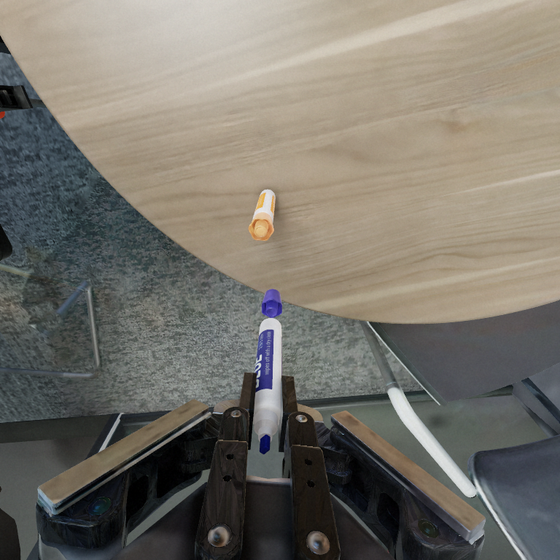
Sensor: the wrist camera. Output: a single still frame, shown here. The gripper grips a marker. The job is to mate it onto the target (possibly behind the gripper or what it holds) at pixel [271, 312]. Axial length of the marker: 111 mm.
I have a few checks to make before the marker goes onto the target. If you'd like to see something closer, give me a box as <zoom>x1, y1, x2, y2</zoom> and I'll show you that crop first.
<zoom>220, 290, 320, 390</zoom>
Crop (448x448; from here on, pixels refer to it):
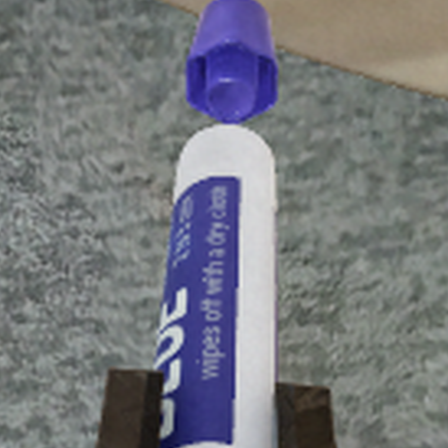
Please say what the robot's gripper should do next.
Swing the marker's back end 5° away from the viewer, pivoting on its leading end. Shift the marker 2.3 mm away from the viewer. Then guide it straight on.
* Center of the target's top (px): [230, 100]
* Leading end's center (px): [226, 166]
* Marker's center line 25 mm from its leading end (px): [222, 246]
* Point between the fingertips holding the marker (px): [212, 446]
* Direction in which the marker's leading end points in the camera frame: [0.00, -0.37, 0.93]
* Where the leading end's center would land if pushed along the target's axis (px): [231, 90]
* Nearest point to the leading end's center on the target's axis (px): [225, 176]
